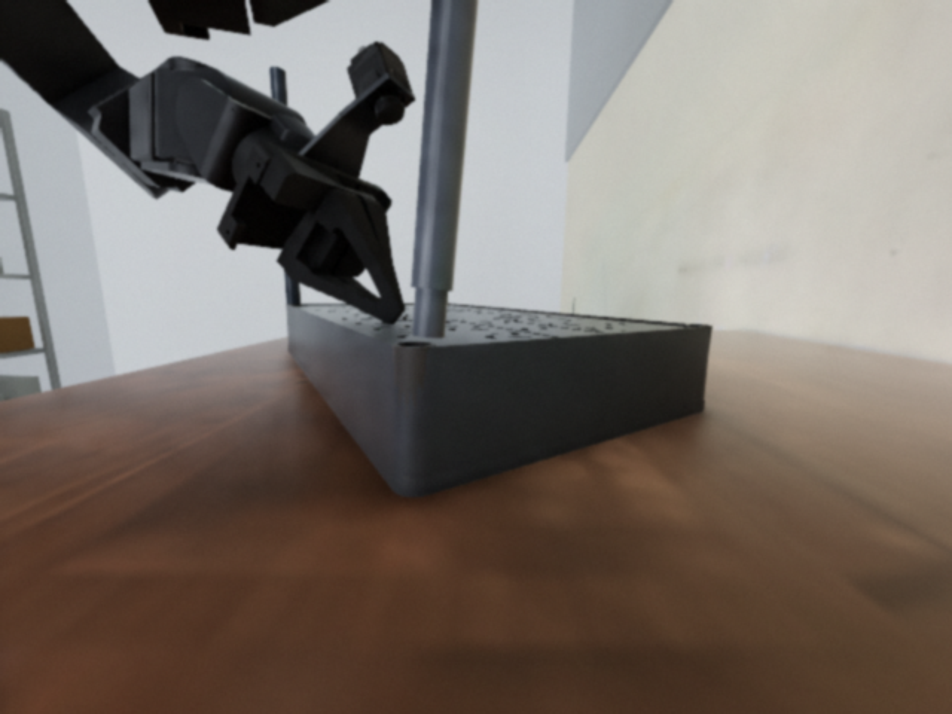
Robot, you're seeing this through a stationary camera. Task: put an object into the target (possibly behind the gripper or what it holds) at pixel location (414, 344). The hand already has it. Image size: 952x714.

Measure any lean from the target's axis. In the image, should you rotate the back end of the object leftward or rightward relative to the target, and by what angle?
Leftward, 5°
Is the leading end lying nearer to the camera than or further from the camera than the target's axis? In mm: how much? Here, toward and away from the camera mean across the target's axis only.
Unclear from this view: probably between 9.0 mm nearer and 8.0 mm further. A closer look or another angle would help.
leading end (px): (428, 336)
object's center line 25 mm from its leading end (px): (433, 270)
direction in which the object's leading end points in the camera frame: [-0.10, 0.98, 0.15]
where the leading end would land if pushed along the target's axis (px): (428, 343)
